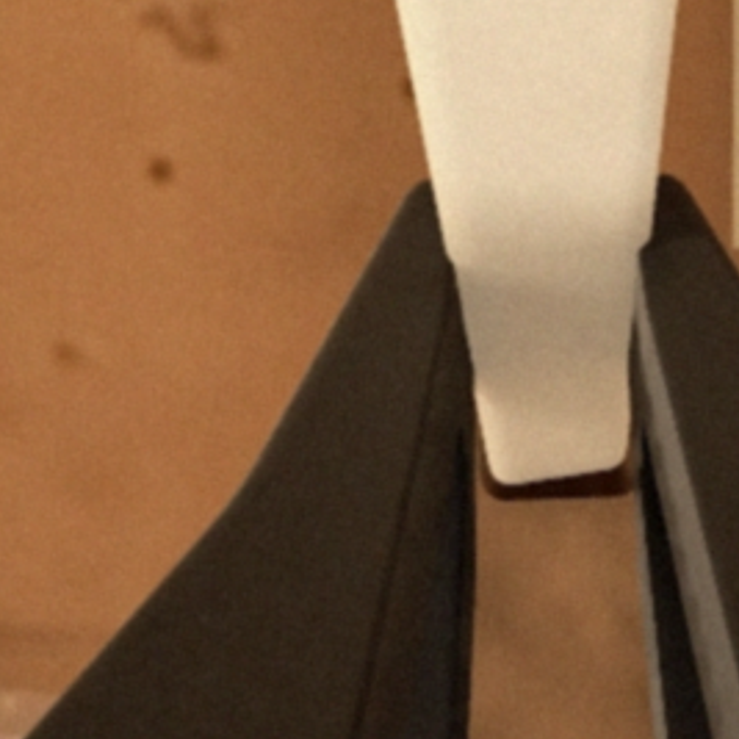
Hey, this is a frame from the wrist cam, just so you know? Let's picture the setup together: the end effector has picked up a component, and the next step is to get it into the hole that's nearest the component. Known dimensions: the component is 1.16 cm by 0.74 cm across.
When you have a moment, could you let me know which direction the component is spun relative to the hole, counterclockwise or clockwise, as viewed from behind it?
Counterclockwise

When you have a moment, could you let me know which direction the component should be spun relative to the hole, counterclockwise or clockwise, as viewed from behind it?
Clockwise

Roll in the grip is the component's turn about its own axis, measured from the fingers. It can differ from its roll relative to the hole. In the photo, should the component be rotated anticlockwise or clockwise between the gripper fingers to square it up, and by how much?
It should be rotated 8° clockwise between the fingers.

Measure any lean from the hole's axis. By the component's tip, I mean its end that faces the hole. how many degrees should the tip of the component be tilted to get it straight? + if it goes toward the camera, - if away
+8°
